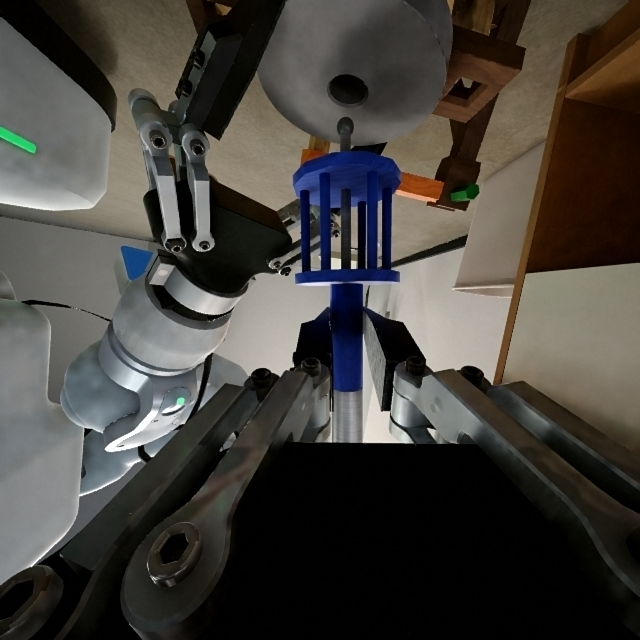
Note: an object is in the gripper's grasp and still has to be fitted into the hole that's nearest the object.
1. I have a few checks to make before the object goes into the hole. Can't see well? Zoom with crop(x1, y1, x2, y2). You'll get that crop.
crop(290, 70, 430, 210)
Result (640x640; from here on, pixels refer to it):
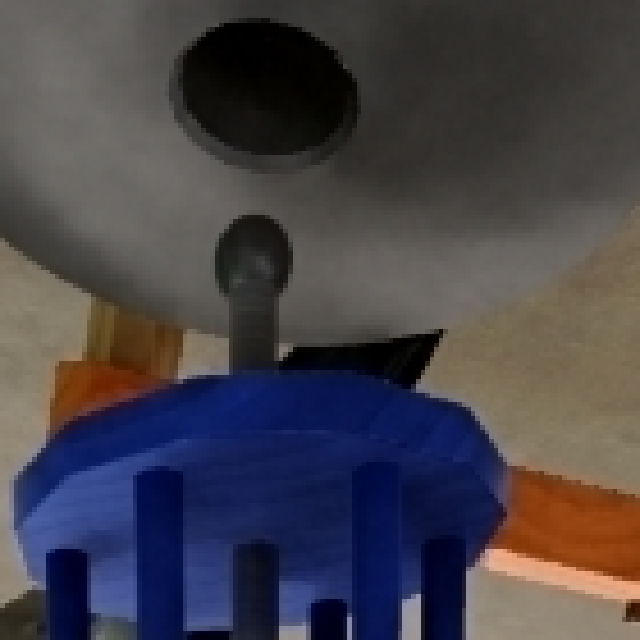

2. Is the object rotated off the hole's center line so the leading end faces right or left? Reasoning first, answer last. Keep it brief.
Leading end at [252, 220]
30 mm back along its center line: [254, 530]
If it were straight, that would be at [204, 526]
The difference has a component of 50.2 px right
At about 9.65 px/mm, that's 50.2 / 9.65 = 5.2 mm
Its tail end leans asin(5.2 / 30) = 10° that way, so its leading end points left
Answer: Left

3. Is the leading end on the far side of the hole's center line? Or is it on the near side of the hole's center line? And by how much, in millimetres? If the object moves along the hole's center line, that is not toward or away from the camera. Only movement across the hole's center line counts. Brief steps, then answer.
Leading end at [252, 220], hole at [263, 101]
Gap along the axis ≈ 8.2 mm
Pushed straight in, it lands at [266, 135]
Its miss has a component of 32.4 px to the far side
Scale that way ≈ 7.84 px/mm
Offset = 32.4 / 7.84 = 4.1 mm
Answer: Far side, 4.1 mm

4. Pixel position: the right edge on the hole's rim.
[351, 118]

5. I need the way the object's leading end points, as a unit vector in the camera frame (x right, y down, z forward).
[-0.02, -1.00, -0.10]

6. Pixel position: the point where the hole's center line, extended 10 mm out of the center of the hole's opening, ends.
[246, 210]

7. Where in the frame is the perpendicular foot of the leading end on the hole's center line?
[249, 190]
